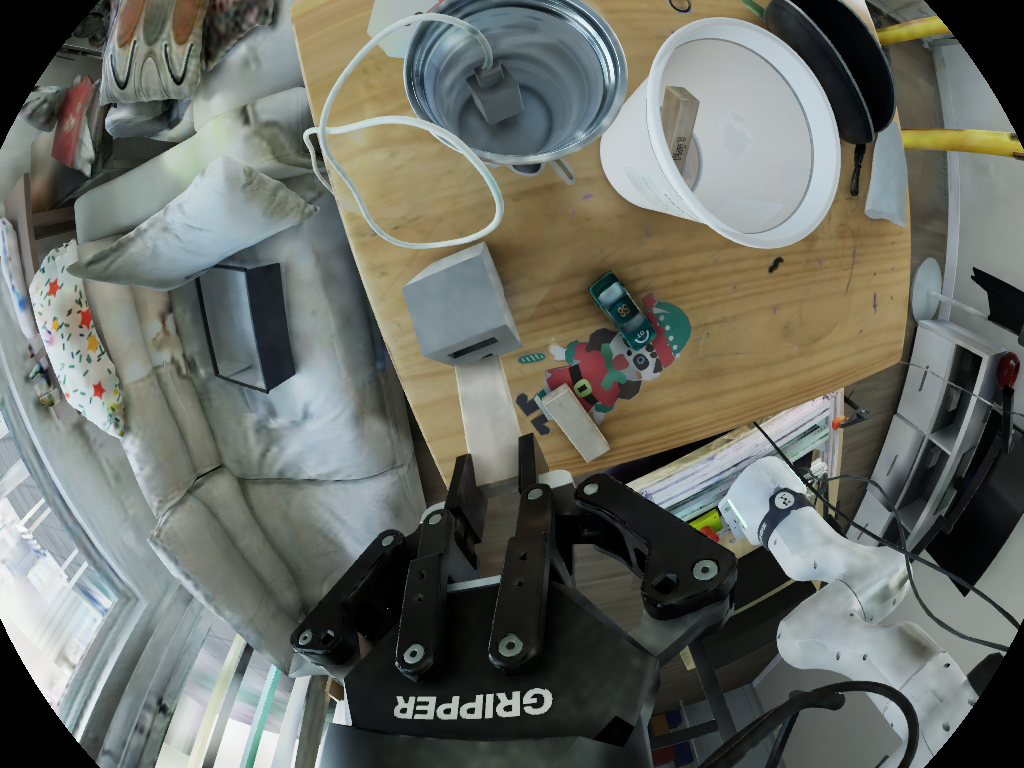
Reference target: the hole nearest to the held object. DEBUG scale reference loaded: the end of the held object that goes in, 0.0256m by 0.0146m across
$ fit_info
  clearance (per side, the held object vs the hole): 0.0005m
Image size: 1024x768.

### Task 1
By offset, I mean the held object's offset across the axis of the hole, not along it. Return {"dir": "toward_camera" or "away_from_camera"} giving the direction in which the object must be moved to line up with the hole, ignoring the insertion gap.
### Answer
{"dir": "toward_camera"}
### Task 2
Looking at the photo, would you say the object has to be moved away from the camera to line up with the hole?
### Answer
No
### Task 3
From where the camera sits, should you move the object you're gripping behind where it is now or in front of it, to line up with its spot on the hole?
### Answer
In front
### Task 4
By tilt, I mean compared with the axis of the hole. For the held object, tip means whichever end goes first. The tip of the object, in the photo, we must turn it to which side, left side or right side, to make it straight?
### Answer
left
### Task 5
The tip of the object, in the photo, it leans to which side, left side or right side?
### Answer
right
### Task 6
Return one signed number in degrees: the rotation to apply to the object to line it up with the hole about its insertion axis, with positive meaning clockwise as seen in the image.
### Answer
-10
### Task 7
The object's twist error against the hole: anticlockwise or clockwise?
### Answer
The twist error is clockwise.
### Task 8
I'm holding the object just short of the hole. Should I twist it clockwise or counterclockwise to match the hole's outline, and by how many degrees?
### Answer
Counterclockwise, 10 degrees.
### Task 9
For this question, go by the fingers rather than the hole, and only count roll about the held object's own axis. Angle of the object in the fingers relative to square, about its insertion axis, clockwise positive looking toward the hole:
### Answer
+11°
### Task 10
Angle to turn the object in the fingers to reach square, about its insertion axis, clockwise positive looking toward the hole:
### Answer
-11°
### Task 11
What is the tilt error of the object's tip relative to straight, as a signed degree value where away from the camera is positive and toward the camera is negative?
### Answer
+37°
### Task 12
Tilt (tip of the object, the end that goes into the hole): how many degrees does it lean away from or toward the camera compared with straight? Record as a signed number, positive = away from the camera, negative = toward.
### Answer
37°
